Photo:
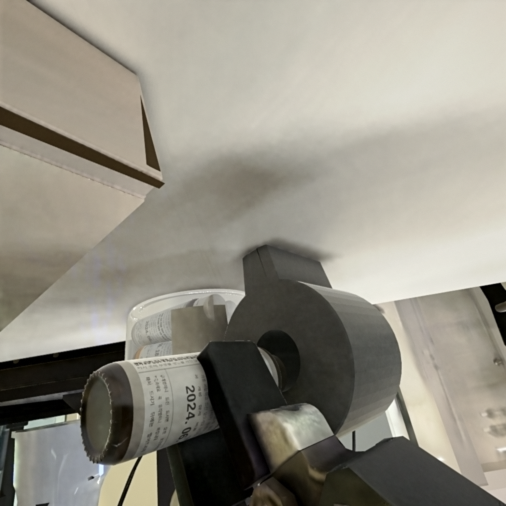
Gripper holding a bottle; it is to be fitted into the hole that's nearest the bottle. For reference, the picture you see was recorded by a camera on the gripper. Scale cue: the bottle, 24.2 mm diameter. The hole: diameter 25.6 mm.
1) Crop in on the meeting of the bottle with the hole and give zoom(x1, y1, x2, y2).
zoom(40, 226, 320, 506)
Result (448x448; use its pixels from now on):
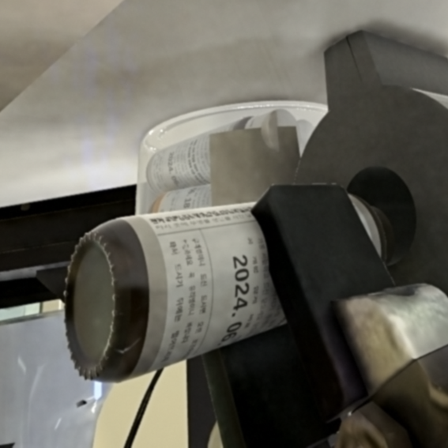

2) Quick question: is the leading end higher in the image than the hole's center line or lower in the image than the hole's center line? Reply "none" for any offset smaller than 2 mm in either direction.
Lower
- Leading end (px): (370, 237)
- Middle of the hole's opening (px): (376, 214)
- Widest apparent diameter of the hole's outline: 101 px
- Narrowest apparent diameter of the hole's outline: 73 px
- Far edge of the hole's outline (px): (342, 219)
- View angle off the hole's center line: 39°
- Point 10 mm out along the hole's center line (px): (352, 217)
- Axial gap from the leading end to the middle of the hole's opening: 3.3 mm
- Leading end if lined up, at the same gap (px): (369, 215)
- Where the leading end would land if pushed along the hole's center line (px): (378, 236)
